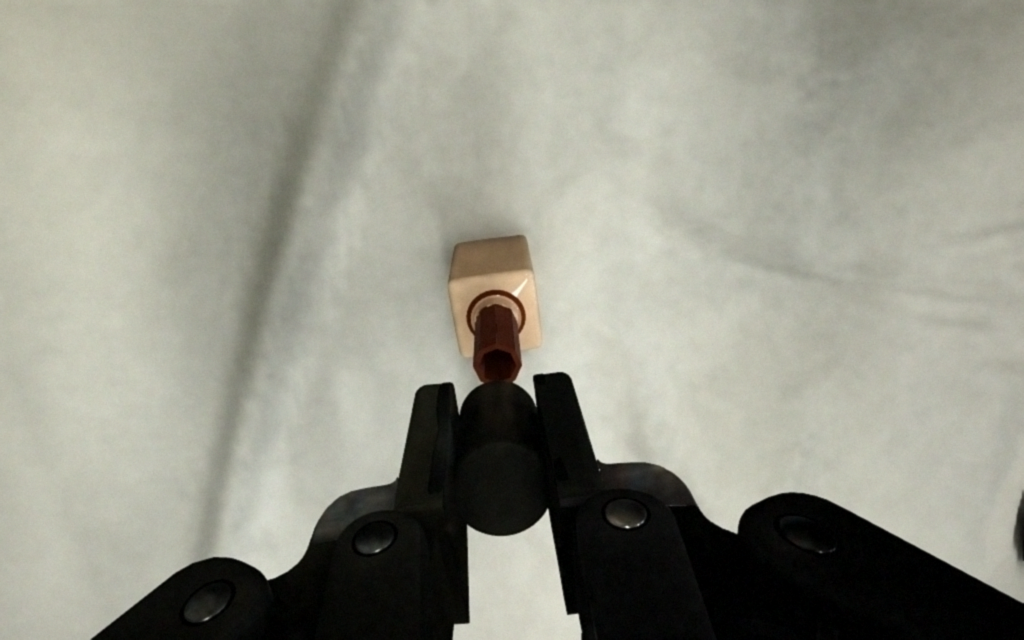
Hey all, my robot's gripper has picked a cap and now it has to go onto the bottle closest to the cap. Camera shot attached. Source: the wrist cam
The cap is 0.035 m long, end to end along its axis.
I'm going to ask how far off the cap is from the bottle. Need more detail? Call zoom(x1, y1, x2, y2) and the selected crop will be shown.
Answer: zoom(260, 220, 680, 640)
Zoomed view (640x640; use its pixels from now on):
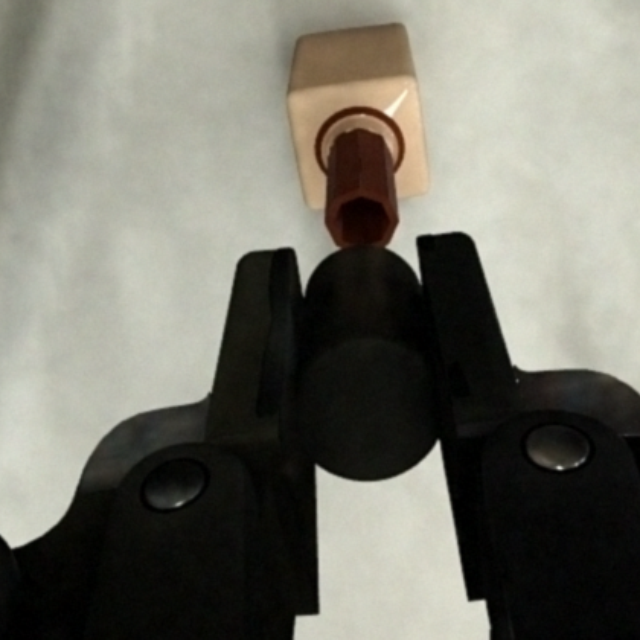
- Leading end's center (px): (363, 301)
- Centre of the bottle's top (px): (361, 222)
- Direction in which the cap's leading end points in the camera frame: [-0.03, -0.18, 0.98]
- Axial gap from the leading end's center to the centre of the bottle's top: 29.1 mm
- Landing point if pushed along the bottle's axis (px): (361, 209)
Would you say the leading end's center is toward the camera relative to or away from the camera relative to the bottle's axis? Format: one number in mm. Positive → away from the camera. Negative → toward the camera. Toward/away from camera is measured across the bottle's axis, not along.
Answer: -2.4
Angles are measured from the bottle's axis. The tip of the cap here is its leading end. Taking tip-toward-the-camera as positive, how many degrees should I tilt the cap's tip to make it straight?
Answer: 13 degrees
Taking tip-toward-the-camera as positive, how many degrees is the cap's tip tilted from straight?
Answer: -13 degrees
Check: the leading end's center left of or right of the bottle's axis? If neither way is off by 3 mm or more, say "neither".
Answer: neither
